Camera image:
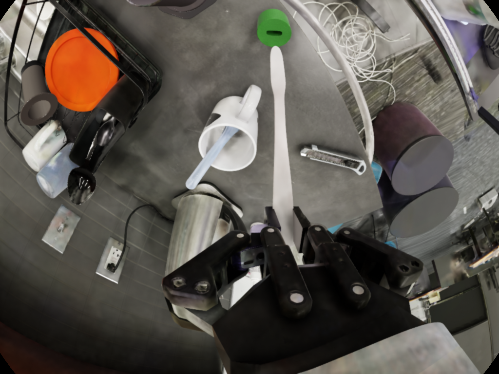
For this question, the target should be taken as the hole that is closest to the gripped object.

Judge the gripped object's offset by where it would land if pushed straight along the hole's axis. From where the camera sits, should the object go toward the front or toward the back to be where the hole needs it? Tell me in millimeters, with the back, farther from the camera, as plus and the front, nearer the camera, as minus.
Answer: -4.3 mm
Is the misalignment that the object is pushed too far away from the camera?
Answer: Yes
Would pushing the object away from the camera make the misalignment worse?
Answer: Yes
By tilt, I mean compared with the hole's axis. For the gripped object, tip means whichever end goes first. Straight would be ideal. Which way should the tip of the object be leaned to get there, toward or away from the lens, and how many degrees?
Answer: Away from the lens, 10°
